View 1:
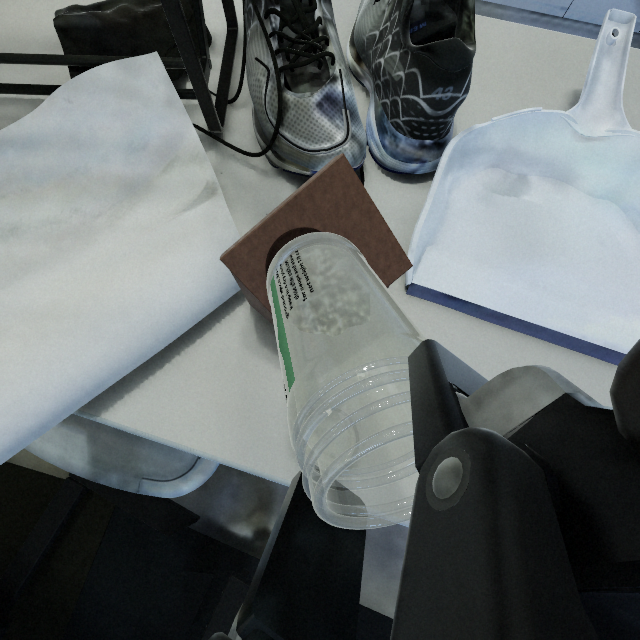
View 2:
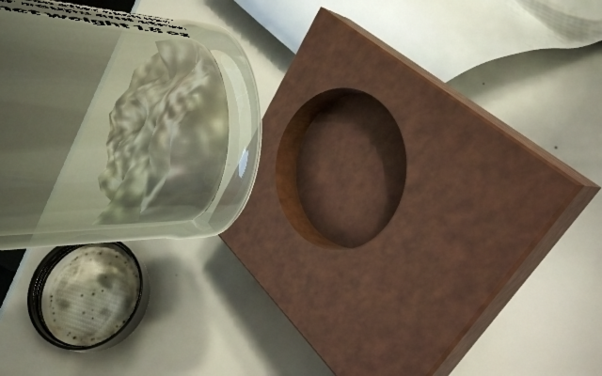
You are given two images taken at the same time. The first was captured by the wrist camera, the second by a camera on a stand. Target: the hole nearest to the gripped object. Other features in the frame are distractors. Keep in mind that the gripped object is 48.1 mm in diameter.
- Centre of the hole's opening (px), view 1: [304, 267]
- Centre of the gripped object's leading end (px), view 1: [316, 279]
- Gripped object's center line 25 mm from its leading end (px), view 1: [328, 307]
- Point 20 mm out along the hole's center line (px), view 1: [310, 274]
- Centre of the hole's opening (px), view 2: [335, 169]
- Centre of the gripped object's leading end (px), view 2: [209, 132]
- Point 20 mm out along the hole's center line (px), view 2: [292, 165]
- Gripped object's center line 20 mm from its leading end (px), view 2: [123, 128]
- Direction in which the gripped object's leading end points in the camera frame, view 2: [0.81, -0.02, 0.59]
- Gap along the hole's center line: 54 mm
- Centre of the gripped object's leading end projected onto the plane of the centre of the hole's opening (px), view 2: [345, 150]
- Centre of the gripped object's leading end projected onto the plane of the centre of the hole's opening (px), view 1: [297, 259]

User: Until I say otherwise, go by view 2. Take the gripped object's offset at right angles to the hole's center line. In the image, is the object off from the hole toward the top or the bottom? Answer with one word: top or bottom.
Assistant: top

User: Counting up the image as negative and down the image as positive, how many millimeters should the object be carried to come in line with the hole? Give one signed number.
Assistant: +6 mm

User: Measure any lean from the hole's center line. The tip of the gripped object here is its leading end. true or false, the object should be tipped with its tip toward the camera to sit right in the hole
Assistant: false

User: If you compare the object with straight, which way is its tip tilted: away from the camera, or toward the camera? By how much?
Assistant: Toward the camera, 13 degrees

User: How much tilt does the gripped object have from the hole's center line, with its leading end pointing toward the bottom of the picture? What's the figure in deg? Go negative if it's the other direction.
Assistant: -4

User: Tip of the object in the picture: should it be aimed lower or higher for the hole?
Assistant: lower

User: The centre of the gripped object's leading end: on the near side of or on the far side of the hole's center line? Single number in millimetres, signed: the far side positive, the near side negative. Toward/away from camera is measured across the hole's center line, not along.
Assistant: -3

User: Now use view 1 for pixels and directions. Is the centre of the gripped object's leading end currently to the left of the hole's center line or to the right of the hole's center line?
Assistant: Left

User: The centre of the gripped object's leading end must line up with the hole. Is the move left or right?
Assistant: Right
